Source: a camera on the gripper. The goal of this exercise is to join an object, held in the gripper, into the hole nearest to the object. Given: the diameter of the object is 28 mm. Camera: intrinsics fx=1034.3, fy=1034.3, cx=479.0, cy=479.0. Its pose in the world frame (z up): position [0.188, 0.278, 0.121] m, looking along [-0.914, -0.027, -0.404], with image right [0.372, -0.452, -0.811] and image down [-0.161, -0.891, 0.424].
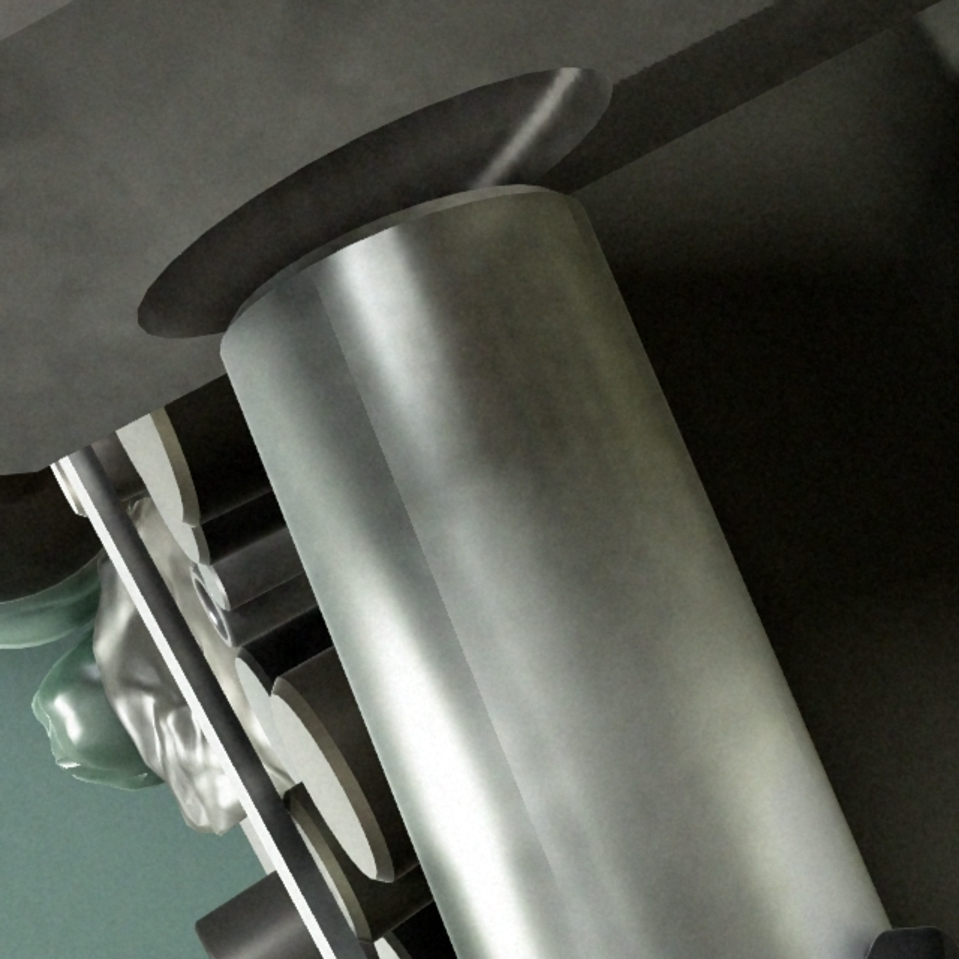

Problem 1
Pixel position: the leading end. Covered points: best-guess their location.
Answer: [399, 276]
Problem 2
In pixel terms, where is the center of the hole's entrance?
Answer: [380, 218]
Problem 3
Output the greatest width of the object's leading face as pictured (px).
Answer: 390
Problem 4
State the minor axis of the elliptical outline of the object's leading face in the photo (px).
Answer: 114
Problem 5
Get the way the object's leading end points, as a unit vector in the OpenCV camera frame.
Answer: [-0.38, -0.92, 0.08]
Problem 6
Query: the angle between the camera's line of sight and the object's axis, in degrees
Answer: 73.7
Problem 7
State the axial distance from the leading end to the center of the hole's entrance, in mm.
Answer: 2
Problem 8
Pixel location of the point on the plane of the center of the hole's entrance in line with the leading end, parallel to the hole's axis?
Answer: [387, 252]
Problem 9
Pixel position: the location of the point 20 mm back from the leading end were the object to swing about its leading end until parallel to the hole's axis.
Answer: [523, 519]
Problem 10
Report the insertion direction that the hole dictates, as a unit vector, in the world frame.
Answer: [0.00, 1.00, 0.00]
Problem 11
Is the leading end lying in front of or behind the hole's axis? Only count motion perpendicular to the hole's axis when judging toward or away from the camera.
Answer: Behind
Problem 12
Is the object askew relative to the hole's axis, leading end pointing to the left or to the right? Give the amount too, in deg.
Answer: 4.4 degrees right
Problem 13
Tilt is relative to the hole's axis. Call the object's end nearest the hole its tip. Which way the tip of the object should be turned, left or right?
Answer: It should be turned to the left.
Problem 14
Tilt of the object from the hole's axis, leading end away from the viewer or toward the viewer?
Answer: Away
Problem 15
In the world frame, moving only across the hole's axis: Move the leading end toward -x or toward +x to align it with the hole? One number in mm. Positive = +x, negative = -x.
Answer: 9
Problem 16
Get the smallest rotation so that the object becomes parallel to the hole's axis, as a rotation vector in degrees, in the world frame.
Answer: [7, 0, -4]
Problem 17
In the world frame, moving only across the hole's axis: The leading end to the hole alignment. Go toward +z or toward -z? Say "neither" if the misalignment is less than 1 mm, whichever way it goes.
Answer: +z
